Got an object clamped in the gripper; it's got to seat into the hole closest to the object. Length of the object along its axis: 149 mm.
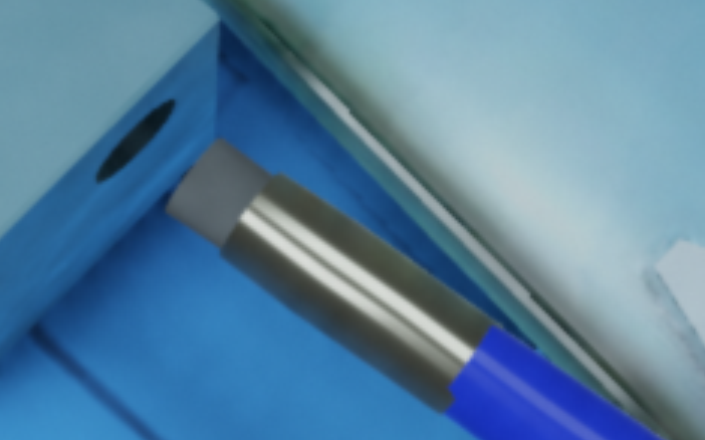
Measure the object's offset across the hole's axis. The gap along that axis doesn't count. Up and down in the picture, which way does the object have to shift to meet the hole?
Down
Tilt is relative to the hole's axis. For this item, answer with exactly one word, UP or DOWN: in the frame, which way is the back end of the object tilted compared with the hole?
UP
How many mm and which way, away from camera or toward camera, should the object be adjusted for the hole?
6.5 mm away from the camera.
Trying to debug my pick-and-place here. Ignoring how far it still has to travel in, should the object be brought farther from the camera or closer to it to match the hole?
Farther
